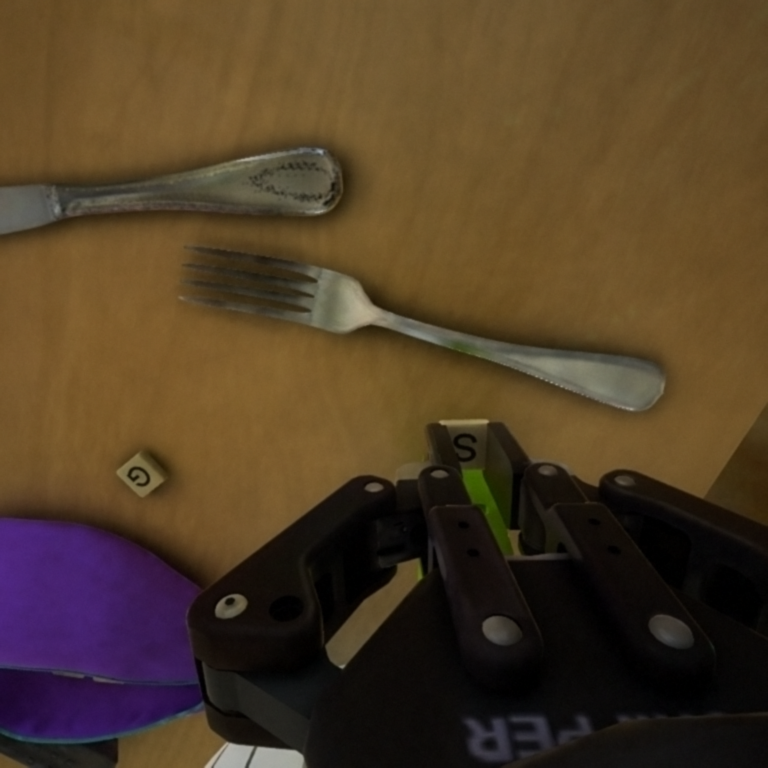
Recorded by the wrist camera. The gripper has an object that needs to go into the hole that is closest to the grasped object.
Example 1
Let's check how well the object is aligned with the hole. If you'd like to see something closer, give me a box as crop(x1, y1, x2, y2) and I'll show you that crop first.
crop(360, 420, 510, 570)
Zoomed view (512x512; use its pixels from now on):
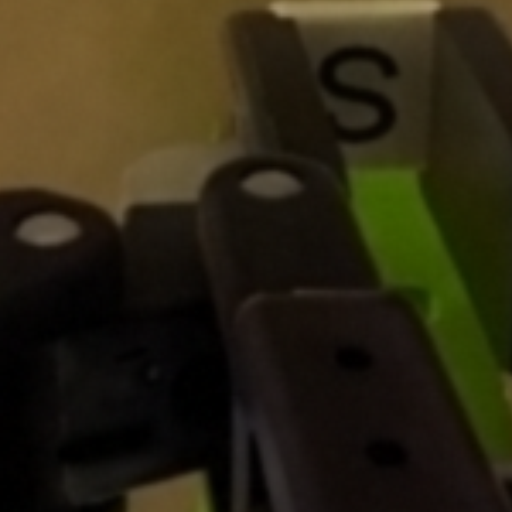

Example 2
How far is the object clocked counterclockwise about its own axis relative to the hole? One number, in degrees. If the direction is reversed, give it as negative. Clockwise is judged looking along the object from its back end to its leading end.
6

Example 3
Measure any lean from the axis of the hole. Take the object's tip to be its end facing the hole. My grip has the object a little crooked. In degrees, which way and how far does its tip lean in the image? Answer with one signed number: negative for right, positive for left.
-5°

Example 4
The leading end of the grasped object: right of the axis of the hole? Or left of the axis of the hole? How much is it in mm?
2.0 mm left

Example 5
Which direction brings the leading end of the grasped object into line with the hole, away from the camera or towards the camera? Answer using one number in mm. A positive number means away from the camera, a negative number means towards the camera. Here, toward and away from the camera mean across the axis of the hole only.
6.3

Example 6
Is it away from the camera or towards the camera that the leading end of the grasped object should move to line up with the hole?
away

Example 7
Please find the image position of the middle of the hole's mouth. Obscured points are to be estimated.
(349, 296)

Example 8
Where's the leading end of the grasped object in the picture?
(349, 164)

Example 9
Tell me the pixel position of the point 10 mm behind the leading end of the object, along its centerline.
(354, 81)

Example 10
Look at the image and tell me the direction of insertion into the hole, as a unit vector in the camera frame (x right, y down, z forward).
[-0.07, 0.94, 0.32]

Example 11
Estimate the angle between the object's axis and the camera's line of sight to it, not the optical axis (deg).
62

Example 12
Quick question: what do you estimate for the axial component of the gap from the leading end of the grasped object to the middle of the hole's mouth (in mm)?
20.3

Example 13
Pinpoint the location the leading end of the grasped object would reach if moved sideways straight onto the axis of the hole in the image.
(372, 141)

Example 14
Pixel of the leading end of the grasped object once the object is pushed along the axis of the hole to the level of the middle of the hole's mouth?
(327, 322)
